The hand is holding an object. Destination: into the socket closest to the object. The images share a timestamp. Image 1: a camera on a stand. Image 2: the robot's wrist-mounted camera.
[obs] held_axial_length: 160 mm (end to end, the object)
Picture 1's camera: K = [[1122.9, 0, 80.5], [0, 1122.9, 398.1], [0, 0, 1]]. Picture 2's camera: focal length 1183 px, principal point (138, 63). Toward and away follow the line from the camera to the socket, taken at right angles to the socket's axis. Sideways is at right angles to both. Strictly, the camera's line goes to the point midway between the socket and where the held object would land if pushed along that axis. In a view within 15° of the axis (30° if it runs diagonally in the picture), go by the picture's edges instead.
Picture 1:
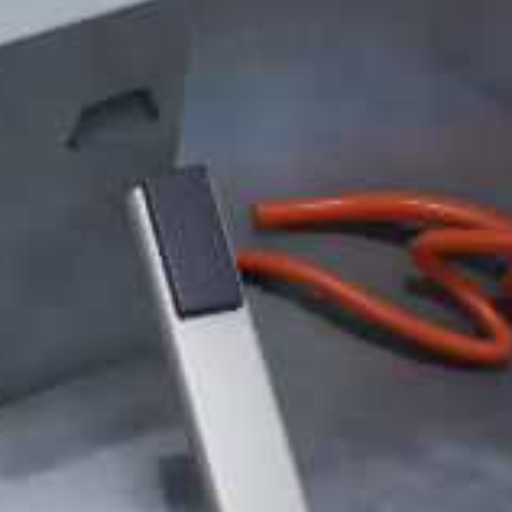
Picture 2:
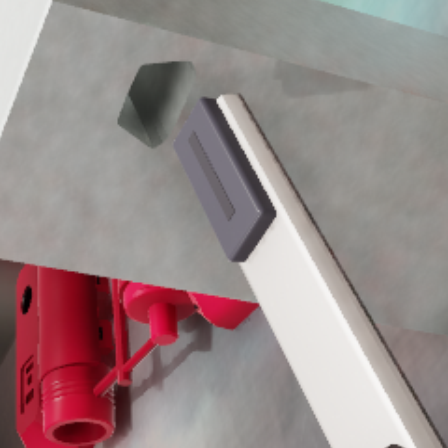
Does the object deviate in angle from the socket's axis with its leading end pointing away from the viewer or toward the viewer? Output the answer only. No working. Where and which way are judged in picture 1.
toward
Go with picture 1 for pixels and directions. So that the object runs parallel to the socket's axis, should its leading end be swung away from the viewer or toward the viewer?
away
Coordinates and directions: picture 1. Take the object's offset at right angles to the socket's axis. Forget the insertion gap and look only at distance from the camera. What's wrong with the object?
Too far from the camera.
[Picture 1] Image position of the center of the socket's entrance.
(113, 119)
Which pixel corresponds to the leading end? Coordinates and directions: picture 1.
(168, 180)
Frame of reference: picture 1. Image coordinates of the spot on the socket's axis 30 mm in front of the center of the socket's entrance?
(185, 240)
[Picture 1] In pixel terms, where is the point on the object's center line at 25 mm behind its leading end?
(203, 303)
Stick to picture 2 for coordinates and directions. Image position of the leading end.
(204, 123)
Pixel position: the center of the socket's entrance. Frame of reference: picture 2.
(155, 101)
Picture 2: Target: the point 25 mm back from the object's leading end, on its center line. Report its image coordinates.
(259, 228)
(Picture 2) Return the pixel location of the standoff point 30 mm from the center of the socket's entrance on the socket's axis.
(200, 190)
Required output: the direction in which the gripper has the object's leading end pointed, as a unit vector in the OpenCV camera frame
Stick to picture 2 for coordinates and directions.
[-0.31, -0.64, 0.70]
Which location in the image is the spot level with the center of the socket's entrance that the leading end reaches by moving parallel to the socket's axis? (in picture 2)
(182, 85)
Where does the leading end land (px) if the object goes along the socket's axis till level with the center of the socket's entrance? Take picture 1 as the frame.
(135, 126)
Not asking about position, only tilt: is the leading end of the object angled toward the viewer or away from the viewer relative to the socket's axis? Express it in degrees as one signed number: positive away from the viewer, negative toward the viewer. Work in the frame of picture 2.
-14
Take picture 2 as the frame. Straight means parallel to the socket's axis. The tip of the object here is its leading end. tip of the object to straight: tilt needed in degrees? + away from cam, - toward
+14°
